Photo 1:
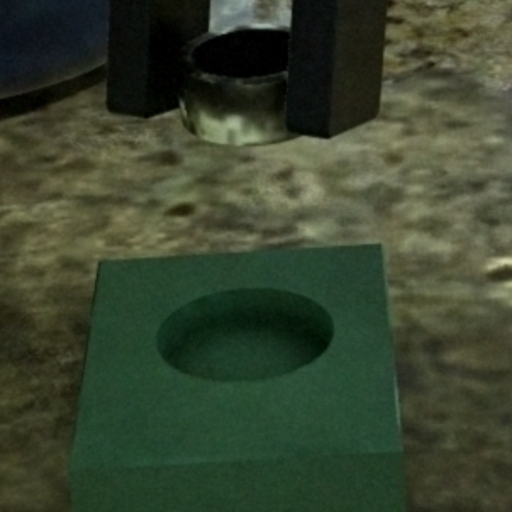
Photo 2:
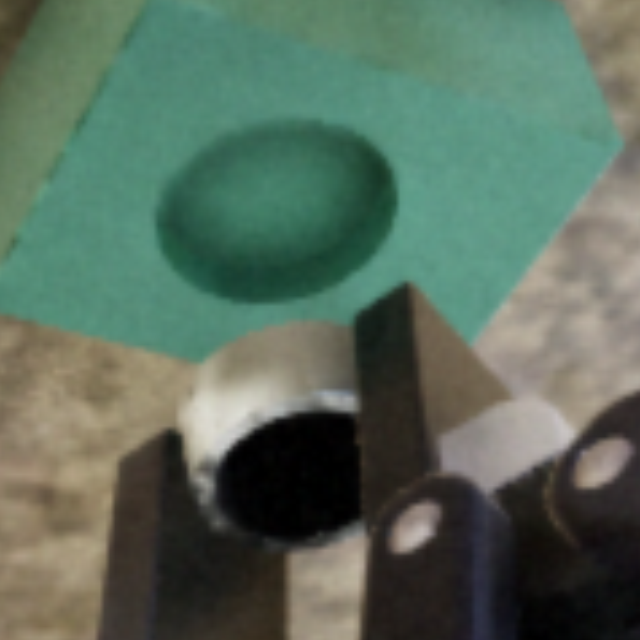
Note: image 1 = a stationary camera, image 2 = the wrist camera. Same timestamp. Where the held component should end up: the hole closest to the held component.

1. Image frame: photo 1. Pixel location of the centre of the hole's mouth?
(245, 333)

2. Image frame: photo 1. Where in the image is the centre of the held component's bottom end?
(255, 115)

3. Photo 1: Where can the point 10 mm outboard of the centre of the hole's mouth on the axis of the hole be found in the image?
(240, 281)

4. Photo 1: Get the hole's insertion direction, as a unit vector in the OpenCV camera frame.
[0.07, 0.86, 0.50]

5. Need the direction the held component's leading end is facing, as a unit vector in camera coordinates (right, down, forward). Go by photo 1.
[0.06, 0.87, 0.49]

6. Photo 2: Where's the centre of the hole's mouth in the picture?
(278, 215)

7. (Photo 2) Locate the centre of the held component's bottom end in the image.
(291, 400)

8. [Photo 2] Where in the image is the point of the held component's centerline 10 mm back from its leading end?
(306, 471)

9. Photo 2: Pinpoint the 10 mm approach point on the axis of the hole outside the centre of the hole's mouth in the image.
(291, 271)

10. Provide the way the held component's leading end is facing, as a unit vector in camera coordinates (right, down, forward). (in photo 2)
[-0.17, -0.66, 0.73]

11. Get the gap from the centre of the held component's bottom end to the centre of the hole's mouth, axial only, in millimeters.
37 mm

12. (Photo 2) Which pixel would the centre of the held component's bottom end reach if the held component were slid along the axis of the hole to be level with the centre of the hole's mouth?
(242, 173)

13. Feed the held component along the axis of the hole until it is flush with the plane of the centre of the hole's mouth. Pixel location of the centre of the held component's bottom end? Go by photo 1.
(271, 309)

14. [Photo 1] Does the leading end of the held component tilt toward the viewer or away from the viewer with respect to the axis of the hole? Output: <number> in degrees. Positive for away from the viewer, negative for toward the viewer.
-1

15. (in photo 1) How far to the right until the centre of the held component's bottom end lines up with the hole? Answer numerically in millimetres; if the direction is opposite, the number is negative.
-5

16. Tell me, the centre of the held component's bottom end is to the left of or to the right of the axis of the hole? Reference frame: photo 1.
right

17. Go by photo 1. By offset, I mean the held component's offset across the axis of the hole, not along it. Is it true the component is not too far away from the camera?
No
